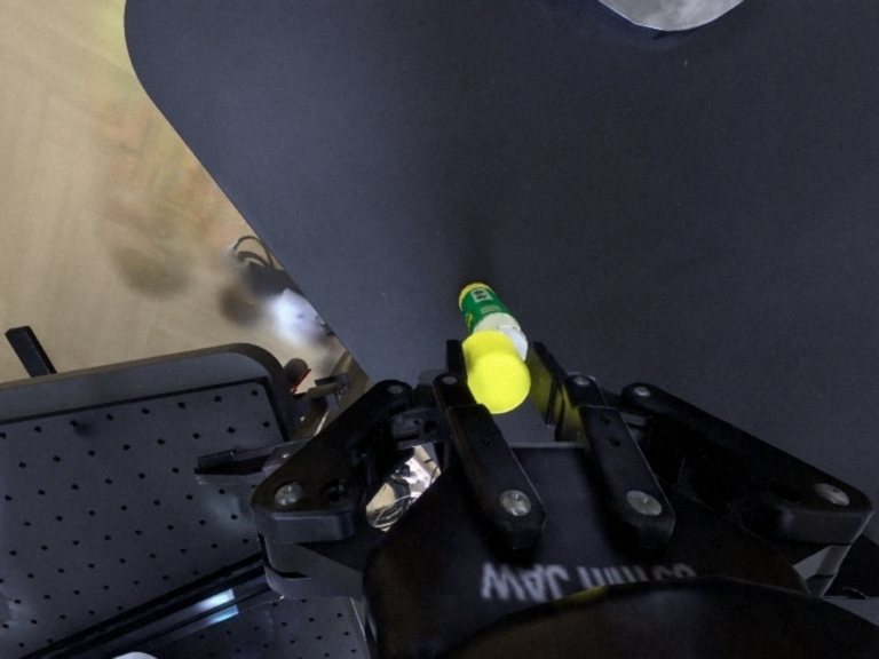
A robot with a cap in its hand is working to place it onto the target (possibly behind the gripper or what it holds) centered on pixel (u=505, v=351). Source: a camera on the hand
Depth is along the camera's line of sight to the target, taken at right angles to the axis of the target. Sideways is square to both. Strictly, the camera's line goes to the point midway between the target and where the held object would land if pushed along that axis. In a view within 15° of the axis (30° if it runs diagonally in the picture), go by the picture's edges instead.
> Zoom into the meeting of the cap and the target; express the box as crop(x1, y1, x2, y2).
crop(400, 260, 540, 400)
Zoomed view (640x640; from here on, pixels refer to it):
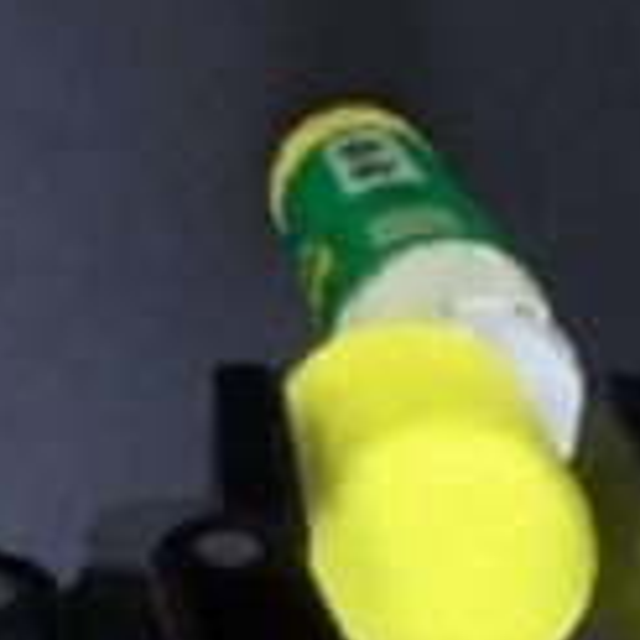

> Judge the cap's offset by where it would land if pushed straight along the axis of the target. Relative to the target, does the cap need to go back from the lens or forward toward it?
Back from the lens, 6.3 mm.

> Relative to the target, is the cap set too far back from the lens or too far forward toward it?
Too far forward toward the lens, 6.3 mm.

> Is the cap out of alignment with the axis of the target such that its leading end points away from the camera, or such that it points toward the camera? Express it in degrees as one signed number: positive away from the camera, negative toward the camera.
0.0
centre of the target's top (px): x=484, y=418
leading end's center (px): x=399, y=446
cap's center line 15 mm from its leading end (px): x=421, y=506
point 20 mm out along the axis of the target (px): x=525, y=490
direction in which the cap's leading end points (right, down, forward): [-0.03, -0.34, 0.94]
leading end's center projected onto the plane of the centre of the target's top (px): x=385, y=412
